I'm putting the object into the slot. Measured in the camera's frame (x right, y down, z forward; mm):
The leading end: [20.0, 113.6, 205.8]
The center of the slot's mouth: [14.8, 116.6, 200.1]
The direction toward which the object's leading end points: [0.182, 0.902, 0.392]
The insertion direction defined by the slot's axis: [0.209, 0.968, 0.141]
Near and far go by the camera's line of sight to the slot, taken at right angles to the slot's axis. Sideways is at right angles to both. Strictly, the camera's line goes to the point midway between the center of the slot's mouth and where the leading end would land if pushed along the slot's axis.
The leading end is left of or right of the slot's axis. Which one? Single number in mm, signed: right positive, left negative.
+6.0
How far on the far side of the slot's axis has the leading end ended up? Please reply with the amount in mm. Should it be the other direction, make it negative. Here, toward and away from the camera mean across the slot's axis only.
+5.7
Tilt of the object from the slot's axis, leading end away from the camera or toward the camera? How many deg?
away, 15°
